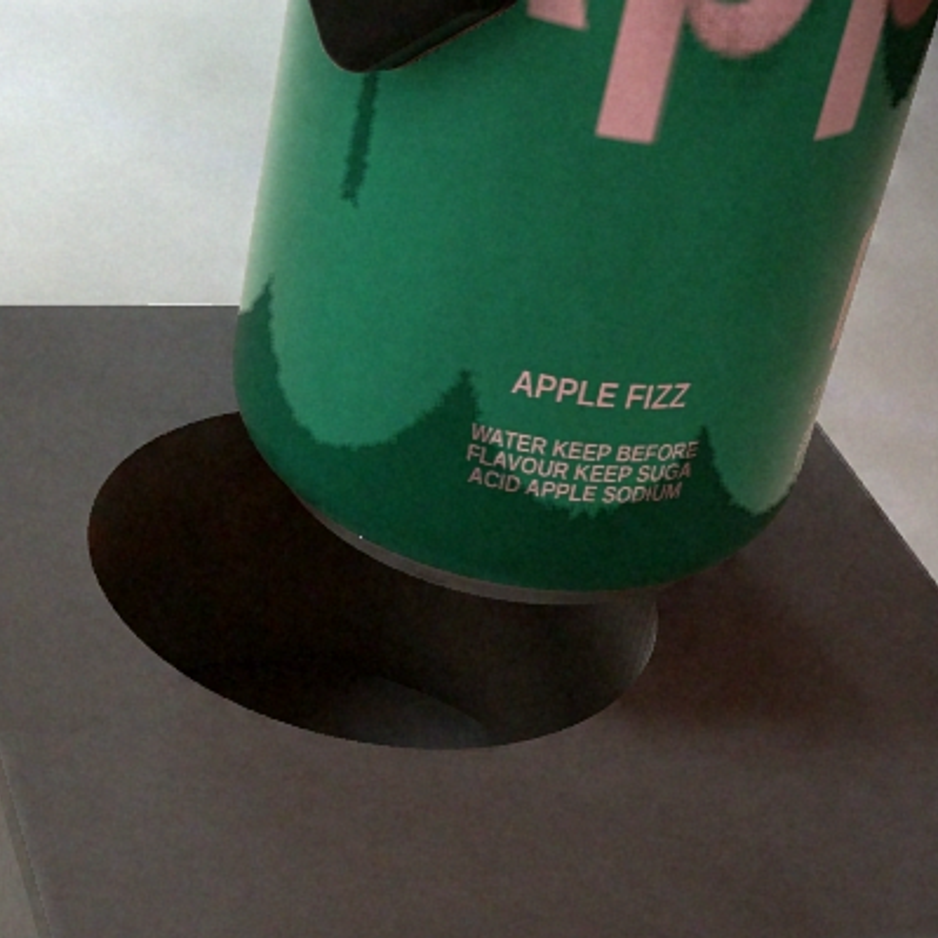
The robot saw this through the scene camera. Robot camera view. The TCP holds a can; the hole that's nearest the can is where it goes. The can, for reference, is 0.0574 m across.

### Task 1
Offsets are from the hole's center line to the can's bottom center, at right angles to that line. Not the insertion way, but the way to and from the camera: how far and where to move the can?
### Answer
9 mm closer to the camera
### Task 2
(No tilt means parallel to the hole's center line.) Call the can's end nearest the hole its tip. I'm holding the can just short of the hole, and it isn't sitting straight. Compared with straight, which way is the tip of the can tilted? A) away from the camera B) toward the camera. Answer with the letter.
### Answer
A
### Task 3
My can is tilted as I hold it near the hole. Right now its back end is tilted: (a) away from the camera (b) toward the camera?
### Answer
b
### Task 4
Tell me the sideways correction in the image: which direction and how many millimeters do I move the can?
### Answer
Left, 10 mm
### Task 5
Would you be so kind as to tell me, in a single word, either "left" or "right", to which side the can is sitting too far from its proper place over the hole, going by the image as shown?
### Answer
right
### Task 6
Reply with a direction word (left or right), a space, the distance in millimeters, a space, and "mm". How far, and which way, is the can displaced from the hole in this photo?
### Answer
right 10 mm
